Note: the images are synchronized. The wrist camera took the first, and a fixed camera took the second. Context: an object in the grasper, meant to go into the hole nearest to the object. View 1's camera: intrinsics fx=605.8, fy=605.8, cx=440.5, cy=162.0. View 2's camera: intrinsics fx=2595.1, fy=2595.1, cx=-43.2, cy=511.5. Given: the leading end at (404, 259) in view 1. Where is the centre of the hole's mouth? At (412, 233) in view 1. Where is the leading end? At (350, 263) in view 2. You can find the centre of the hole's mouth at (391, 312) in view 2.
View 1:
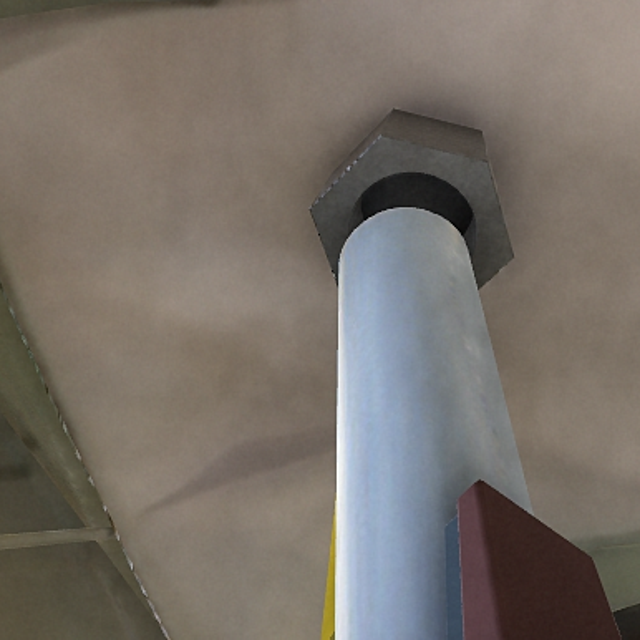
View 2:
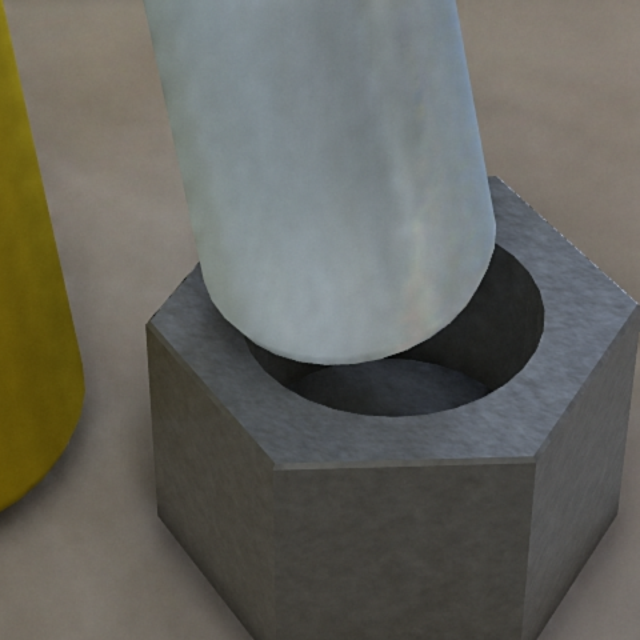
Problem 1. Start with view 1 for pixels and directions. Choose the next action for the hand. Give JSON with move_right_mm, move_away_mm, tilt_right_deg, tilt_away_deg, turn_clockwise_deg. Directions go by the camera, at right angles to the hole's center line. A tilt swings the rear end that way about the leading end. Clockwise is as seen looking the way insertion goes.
{"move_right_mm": 1.1, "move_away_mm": -6.0, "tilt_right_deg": -9, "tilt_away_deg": -5, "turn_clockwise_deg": 0}
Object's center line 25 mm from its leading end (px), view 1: (410, 313)
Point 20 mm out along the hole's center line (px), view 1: (407, 264)
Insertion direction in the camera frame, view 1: [0.02, -0.28, 0.96]
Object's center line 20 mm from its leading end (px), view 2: (328, 149)
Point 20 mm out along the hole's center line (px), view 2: (394, 187)
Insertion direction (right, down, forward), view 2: [0.10, 0.69, 0.71]
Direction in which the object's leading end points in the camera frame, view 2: [0.25, 0.61, 0.75]
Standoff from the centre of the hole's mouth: 5.2 mm
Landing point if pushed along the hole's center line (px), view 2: (350, 294)
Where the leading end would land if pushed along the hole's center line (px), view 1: (405, 251)
